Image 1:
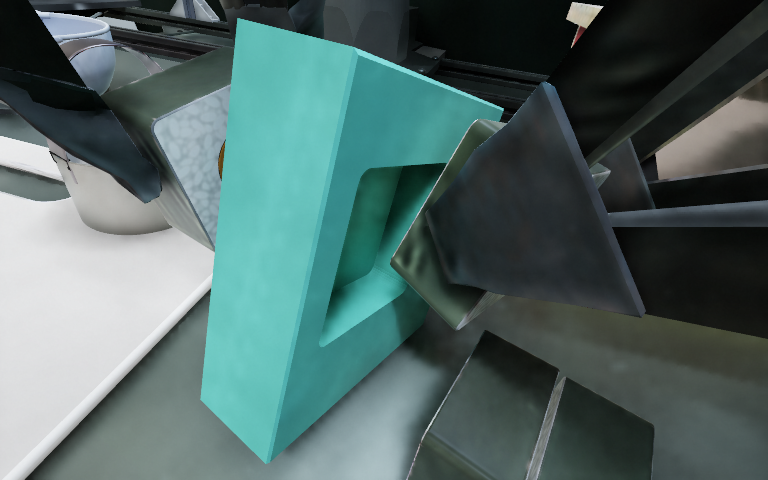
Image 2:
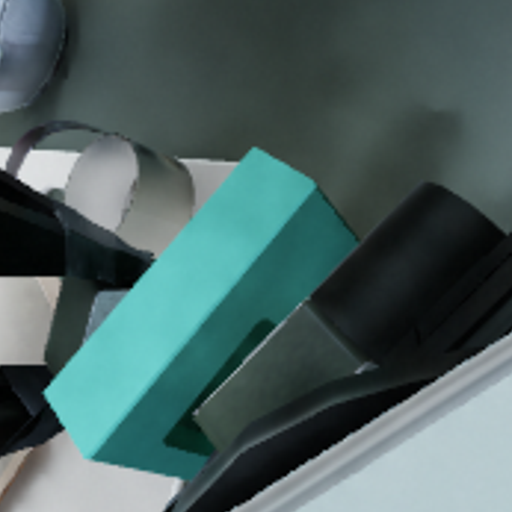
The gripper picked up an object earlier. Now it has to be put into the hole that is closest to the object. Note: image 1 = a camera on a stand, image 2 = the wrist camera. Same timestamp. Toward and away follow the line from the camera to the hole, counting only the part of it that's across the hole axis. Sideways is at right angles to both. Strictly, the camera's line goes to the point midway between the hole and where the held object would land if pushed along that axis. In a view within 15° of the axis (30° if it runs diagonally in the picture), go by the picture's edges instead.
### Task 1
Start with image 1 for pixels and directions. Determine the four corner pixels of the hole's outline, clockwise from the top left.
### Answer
[362, 167], [449, 162], [405, 291], [316, 351]
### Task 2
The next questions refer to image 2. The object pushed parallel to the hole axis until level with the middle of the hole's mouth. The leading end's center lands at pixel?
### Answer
[255, 342]
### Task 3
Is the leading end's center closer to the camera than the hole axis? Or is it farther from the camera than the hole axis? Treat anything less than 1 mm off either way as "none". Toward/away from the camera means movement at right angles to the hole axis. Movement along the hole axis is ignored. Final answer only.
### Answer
Closer
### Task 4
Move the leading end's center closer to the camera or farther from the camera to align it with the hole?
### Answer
Farther
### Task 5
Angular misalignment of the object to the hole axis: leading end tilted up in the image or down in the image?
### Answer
Up
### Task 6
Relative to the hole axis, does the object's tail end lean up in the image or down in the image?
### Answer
Down
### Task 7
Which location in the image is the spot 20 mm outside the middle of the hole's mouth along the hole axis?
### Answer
[299, 446]
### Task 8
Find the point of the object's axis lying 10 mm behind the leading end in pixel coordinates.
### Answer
[301, 390]
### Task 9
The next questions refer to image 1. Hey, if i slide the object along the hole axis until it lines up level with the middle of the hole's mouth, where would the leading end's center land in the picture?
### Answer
[433, 181]
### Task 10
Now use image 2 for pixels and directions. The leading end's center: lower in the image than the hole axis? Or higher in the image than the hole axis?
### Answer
Higher
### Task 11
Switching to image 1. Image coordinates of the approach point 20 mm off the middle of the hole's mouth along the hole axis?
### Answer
[466, 286]
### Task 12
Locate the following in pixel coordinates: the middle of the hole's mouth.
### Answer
[390, 247]
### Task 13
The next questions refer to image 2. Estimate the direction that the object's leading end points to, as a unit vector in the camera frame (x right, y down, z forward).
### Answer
[-0.65, -0.62, 0.43]
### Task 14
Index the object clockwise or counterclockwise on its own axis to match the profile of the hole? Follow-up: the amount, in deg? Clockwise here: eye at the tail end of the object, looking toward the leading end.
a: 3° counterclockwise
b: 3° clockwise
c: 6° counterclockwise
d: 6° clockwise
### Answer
b
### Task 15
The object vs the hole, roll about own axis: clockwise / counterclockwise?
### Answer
Counterclockwise
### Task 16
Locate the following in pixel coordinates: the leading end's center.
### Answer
[275, 360]
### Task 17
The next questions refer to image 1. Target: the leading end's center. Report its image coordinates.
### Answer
[463, 193]
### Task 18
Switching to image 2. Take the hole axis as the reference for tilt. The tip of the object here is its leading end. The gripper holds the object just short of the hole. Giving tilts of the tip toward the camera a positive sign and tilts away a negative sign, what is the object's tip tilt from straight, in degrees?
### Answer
+14°
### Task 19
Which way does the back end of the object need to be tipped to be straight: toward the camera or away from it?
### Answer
The back end needs to be tipped toward the camera.
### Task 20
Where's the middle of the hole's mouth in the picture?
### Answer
[252, 397]
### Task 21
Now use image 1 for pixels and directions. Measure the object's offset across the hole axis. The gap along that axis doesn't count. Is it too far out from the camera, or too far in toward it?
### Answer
Too far out from the camera, 8 mm.
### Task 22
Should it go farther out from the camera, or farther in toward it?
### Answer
Farther in toward the camera, 8 mm.
